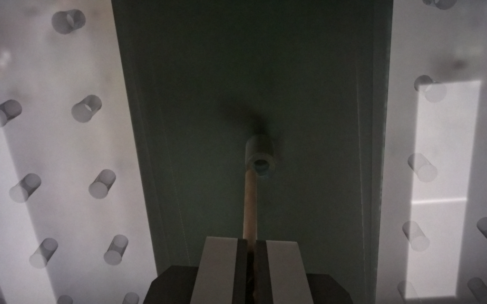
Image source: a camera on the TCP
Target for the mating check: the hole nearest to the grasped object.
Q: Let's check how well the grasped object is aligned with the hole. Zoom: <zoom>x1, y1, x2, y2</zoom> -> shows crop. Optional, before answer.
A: <zoom>180, 80, 370, 270</zoom>
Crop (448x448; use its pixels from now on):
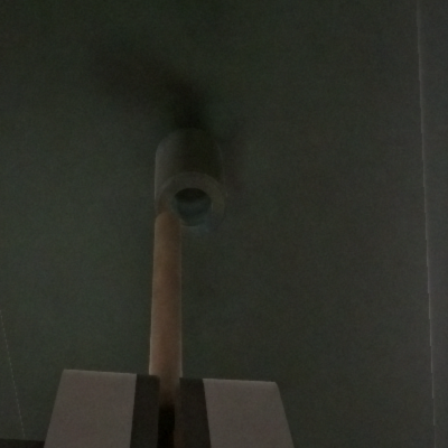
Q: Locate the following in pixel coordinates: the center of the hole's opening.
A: (191, 207)
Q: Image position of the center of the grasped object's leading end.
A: (168, 221)
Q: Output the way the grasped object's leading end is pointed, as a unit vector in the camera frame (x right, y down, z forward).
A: [0.02, -0.47, 0.88]
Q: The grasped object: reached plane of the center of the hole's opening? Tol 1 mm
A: No
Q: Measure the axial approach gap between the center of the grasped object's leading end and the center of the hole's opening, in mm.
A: 12.1 mm
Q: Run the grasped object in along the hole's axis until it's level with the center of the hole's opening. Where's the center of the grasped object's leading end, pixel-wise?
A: (167, 172)
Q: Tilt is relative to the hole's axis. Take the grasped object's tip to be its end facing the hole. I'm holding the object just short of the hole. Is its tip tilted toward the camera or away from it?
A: Toward the camera.
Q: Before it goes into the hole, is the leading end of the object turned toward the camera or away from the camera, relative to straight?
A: toward
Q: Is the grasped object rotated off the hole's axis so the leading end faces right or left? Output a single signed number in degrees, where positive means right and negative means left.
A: +1
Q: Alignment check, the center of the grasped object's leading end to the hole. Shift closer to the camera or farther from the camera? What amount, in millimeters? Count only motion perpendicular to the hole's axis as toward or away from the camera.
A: Farther, 4.1 mm
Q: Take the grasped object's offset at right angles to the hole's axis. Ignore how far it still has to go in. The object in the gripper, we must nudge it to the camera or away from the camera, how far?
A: Away from the camera, 4.1 mm.
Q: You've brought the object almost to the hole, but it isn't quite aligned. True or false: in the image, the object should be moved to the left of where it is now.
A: False
